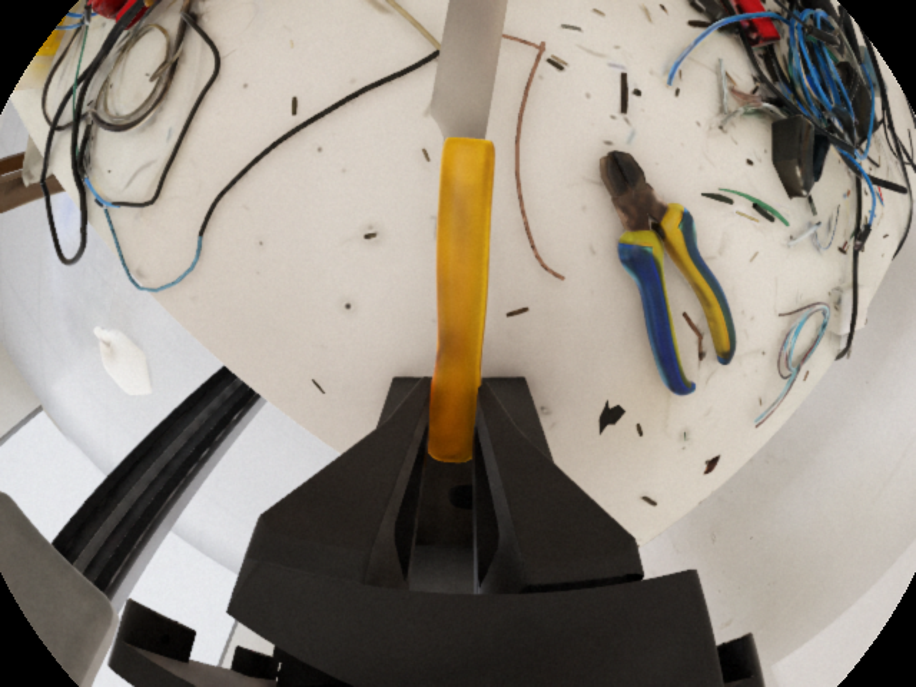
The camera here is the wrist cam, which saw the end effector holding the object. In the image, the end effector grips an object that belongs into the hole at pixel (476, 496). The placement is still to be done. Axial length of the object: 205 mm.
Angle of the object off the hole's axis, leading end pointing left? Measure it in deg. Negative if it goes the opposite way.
3.2

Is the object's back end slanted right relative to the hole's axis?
Yes

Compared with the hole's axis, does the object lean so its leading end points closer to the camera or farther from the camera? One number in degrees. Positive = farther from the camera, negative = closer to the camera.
0.2

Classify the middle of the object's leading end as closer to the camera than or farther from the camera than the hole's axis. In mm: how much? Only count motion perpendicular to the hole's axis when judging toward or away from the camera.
Farther, 11.7 mm

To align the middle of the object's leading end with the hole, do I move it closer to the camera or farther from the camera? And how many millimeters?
Closer, 11.7 mm

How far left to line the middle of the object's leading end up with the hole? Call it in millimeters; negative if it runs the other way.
-9.2

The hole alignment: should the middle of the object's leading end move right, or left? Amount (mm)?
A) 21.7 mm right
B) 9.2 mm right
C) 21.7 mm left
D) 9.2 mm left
B

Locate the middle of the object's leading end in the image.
[451, 457]

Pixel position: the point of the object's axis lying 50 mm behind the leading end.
[459, 326]

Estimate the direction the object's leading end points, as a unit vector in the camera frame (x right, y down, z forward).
[-0.06, 0.92, 0.40]

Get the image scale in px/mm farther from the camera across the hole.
2.1

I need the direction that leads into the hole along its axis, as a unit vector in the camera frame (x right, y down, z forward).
[0.00, 0.92, 0.39]

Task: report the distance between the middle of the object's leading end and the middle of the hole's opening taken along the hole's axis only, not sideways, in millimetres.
8.2 mm

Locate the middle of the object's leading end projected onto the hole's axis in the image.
[477, 480]

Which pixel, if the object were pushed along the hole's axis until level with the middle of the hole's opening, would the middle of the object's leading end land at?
[451, 473]

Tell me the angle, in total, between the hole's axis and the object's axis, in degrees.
3.2 degrees
